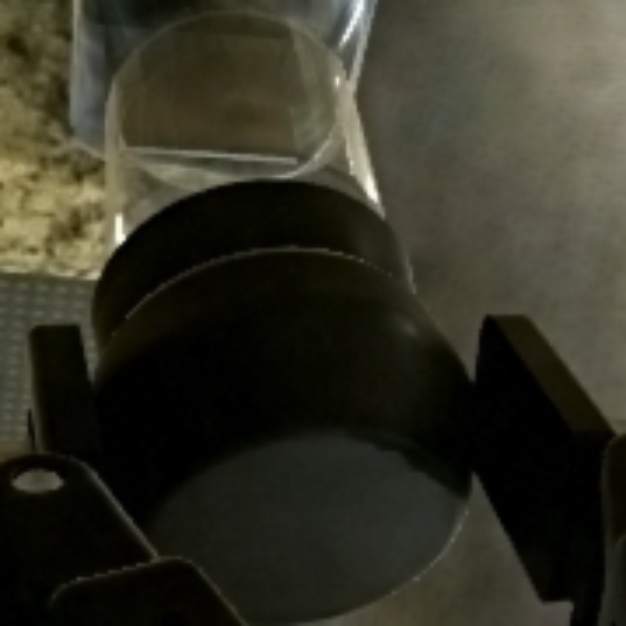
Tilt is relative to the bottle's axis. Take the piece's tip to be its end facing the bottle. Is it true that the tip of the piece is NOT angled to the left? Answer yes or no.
no

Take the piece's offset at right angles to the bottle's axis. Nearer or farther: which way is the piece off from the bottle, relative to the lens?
Nearer

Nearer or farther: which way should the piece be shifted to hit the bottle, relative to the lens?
Farther

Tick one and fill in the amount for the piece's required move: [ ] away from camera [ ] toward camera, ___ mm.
Away from camera, 2.1 mm
